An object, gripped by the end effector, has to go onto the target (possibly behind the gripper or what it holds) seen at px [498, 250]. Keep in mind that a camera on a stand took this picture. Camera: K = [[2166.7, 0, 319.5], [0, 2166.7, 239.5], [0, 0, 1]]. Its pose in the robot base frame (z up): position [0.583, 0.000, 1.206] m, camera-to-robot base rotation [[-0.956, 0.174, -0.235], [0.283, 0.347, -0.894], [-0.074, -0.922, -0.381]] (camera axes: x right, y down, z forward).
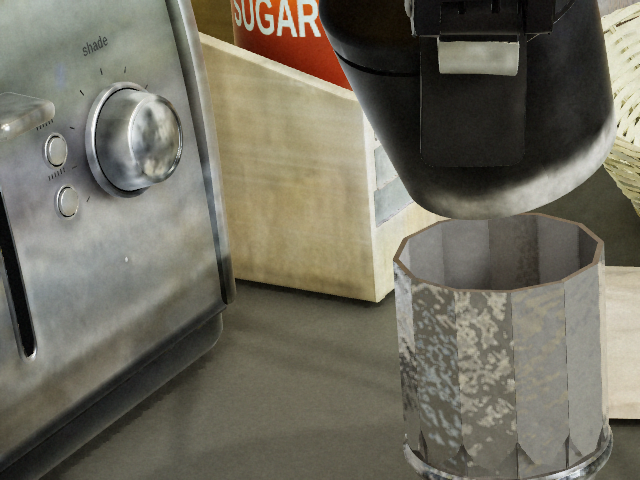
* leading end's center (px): x=510, y=153
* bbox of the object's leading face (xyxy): [405, 89, 618, 222]
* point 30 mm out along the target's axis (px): x=493, y=130
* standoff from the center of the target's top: 25 mm
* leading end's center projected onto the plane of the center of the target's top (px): x=514, y=255

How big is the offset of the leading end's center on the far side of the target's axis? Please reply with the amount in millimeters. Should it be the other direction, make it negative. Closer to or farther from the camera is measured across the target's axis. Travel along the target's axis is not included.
-4

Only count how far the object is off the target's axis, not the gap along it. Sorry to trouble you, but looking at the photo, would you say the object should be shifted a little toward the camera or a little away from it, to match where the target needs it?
away

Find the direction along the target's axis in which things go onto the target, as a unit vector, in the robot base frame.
[0.00, 0.00, -1.00]

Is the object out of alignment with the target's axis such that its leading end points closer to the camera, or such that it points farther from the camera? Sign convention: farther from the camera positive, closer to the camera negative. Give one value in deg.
13

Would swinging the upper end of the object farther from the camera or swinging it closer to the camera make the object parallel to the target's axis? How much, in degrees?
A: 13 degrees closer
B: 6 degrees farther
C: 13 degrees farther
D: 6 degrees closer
C

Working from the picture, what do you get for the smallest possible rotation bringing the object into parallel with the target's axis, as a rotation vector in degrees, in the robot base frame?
[8, -17, 0]

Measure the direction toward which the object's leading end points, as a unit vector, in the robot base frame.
[-0.29, -0.13, -0.95]

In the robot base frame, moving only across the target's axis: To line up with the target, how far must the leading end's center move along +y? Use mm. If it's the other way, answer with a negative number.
-5

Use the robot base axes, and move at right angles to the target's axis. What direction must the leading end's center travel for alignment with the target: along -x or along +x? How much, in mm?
+x, 2 mm
